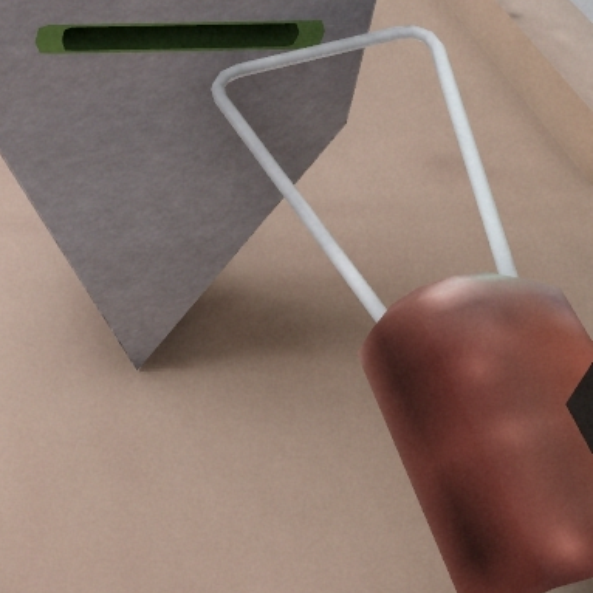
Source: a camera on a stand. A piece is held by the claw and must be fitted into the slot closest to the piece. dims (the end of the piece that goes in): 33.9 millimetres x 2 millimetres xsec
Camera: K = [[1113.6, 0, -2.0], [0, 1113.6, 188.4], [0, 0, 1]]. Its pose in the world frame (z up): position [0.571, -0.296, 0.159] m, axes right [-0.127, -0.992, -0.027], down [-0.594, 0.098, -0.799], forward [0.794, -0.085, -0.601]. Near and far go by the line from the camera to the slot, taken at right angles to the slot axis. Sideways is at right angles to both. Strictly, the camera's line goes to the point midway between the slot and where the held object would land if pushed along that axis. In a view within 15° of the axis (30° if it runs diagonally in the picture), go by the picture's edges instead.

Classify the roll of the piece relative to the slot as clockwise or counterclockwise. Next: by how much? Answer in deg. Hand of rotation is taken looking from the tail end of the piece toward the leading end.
Counterclockwise, 13°
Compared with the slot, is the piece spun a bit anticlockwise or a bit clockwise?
anticlockwise
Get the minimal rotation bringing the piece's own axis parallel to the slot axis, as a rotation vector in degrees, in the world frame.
[1, 10, -3]
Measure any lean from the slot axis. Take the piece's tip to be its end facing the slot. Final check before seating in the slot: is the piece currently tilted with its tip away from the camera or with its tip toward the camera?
It is tilted with its tip 10° toward the camera.
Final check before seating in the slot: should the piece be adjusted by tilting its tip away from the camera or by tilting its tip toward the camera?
It should be adjusted by tilting its tip 10° away from the camera.
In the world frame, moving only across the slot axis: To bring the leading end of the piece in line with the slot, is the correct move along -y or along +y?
+y
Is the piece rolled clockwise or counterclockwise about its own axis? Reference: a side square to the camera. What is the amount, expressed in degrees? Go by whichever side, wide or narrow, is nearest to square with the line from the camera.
Clockwise, 20°
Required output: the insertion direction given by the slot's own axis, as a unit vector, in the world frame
[1.00, -0.06, 0.00]
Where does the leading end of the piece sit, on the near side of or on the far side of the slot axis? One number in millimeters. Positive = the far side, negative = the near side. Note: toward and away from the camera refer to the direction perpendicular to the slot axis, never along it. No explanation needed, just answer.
11.0
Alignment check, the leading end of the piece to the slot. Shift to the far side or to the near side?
Near side
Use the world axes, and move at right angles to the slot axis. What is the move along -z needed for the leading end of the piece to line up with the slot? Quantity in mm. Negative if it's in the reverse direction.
-1.7
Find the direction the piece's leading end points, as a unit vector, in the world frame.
[0.99, -0.01, 0.17]
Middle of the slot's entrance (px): [180, 37]
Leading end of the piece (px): [315, 46]
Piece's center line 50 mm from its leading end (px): [449, 312]
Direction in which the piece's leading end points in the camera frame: [-0.12, -0.72, 0.68]
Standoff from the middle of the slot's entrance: 2.2 mm
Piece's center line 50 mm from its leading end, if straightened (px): [445, 265]
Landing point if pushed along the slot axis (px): [311, 39]
